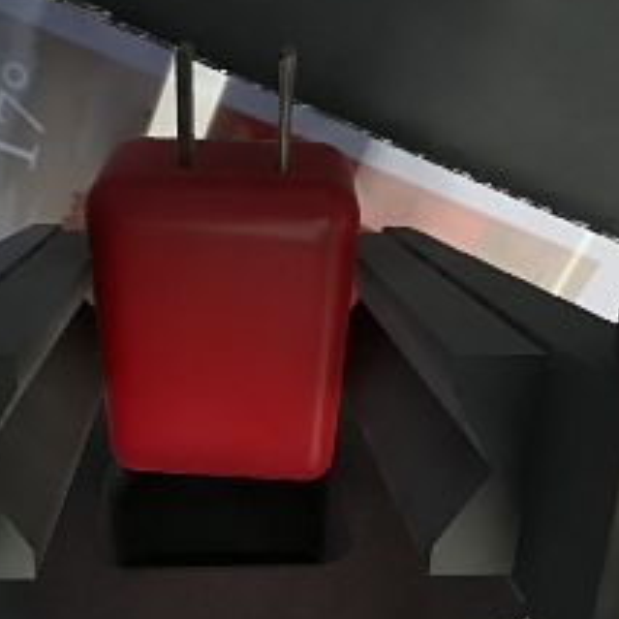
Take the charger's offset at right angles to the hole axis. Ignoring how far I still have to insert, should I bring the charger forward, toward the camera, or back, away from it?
I should bring it forward.
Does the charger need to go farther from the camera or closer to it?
Closer to the camera, by 12.3 mm.
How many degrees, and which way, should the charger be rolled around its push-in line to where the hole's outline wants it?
6° counterclockwise.
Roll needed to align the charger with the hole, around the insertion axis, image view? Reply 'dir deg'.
ccw 6
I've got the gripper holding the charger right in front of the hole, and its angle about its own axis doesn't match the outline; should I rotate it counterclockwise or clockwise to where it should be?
Rotate it 6° counterclockwise.
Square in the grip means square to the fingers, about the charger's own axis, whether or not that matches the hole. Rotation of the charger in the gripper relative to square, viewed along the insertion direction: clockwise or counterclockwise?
Clockwise
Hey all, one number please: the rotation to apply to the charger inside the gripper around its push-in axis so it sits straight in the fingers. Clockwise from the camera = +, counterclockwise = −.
-6°
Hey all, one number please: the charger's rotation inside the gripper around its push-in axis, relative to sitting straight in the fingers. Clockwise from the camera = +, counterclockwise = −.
6°
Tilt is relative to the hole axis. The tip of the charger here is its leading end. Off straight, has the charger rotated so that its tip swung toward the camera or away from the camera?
Away from the camera
